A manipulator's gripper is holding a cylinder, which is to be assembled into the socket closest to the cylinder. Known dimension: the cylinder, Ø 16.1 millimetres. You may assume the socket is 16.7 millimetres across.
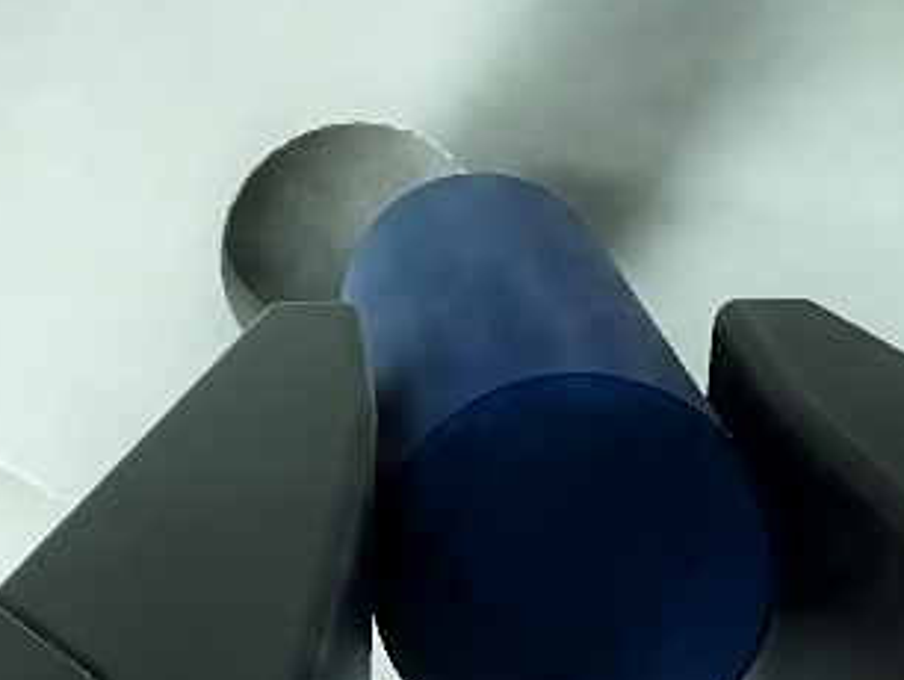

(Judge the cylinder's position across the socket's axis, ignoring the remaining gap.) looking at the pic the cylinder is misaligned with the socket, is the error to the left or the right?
to the right
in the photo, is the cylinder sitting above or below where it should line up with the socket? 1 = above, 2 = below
2
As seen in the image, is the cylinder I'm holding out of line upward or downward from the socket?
downward
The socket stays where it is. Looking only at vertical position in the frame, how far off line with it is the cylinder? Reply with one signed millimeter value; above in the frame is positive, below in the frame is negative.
-1.2 mm
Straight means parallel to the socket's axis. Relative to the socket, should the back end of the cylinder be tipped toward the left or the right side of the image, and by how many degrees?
Toward the right side, 3 degrees
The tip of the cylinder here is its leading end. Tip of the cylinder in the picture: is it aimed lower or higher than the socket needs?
lower
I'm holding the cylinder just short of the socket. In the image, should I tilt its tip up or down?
Up
